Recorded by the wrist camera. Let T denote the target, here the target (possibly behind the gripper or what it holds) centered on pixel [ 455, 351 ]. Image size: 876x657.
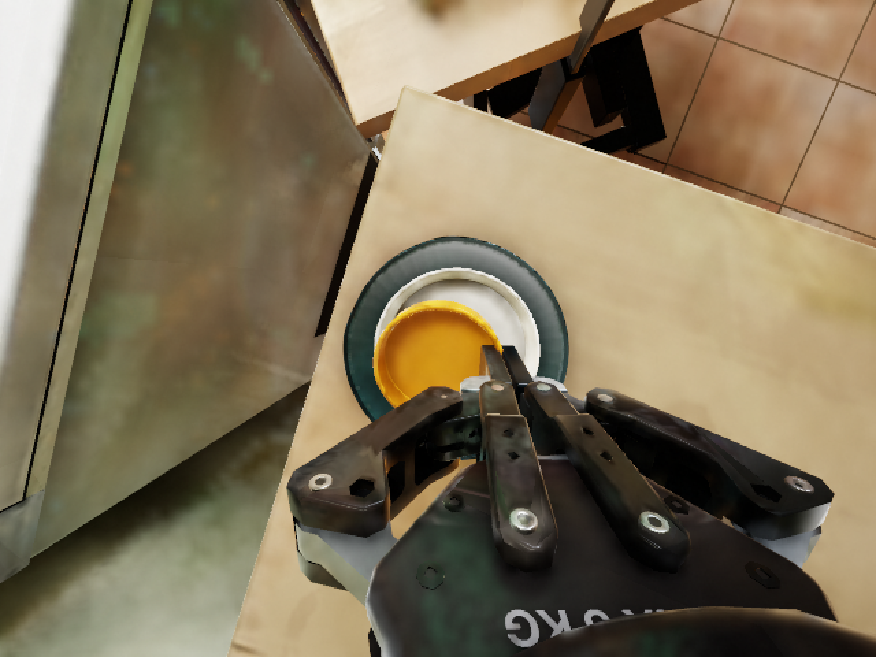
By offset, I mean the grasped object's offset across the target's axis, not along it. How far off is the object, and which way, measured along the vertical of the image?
3.2 mm toward the top
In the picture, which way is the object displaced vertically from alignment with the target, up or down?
Up
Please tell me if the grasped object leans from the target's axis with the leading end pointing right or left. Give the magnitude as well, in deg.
2 deg right
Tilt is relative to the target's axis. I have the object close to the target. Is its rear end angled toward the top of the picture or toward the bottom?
Bottom
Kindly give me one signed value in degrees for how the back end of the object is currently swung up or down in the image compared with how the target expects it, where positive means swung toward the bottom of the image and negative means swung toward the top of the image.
+12°
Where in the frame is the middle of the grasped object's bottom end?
[440, 358]
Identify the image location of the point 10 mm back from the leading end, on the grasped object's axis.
[438, 367]
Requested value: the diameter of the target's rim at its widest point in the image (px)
157
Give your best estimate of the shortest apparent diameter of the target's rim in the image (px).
153
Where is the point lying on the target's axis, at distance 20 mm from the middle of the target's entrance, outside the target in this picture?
[455, 358]
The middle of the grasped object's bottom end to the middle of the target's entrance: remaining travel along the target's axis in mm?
Unclear from nearly end-on: roughly 30 to 52 mm. A side view would settle it.
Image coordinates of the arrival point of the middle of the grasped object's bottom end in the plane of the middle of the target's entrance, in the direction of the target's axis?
[442, 346]
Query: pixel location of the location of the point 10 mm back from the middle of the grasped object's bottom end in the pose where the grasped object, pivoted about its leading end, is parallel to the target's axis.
[439, 362]
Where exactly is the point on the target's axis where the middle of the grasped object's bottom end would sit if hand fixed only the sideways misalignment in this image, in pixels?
[454, 364]
